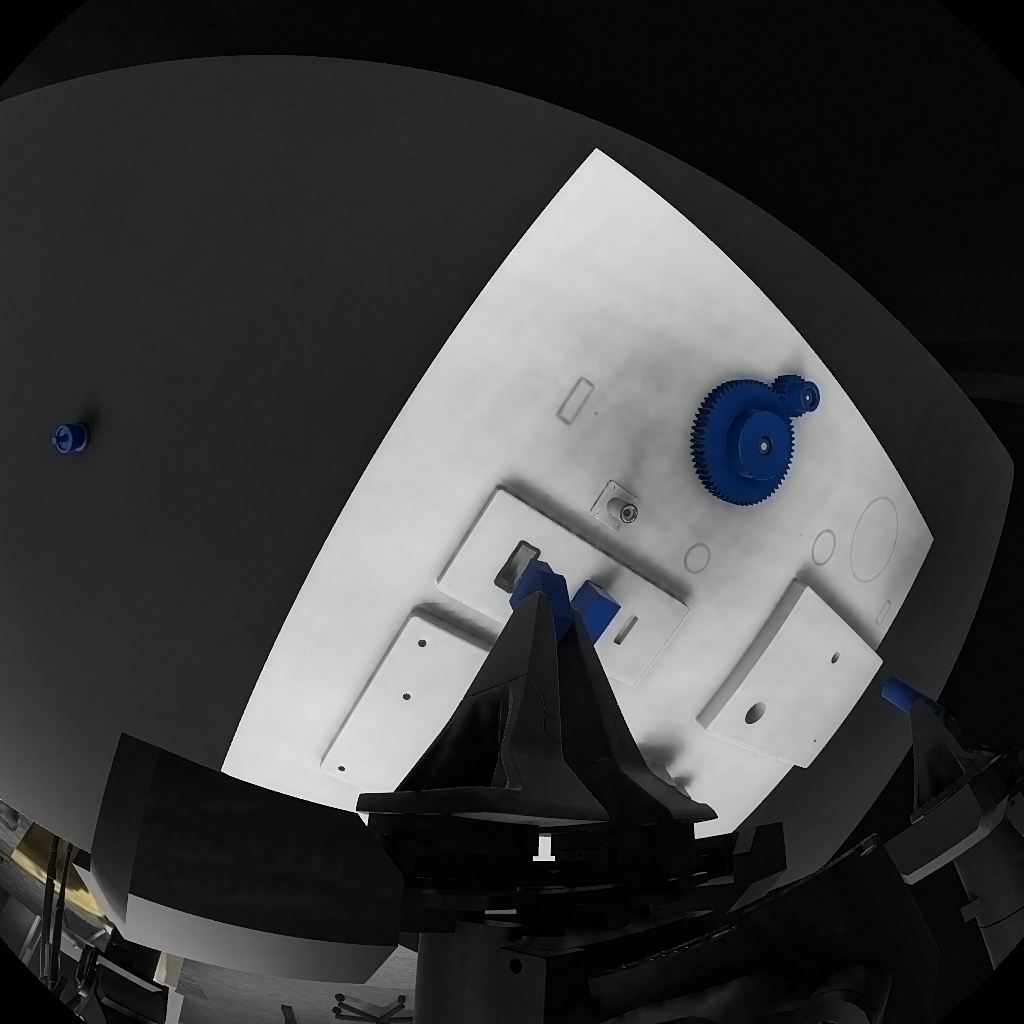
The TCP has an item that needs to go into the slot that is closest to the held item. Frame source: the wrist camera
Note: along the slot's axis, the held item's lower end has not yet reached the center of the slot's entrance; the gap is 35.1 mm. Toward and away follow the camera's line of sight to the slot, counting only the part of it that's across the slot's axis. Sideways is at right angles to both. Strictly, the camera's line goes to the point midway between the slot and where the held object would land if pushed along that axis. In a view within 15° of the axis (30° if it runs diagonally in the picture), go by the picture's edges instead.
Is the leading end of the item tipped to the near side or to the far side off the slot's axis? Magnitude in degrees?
13° to the near side

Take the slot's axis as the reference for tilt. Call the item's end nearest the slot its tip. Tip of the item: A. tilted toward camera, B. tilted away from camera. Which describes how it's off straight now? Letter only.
A

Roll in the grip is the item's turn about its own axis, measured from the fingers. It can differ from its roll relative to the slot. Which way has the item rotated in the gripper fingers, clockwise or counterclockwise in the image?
Counterclockwise

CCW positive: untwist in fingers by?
-13°

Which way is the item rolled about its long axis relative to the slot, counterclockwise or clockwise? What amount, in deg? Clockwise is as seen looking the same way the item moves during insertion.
11° counterclockwise

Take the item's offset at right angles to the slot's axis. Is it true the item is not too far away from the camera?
Yes

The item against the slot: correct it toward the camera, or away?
away

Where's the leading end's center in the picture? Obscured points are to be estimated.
[528, 582]

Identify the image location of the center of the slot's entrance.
[517, 567]

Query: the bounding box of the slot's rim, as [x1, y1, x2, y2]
[497, 544, 537, 589]

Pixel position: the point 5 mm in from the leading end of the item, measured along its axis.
[532, 590]

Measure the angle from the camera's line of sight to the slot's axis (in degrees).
23

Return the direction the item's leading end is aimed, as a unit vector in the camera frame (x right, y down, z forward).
[-0.26, -0.41, 0.87]

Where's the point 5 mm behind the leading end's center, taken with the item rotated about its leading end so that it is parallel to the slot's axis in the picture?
[531, 587]

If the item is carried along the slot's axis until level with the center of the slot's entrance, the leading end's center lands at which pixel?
[509, 552]
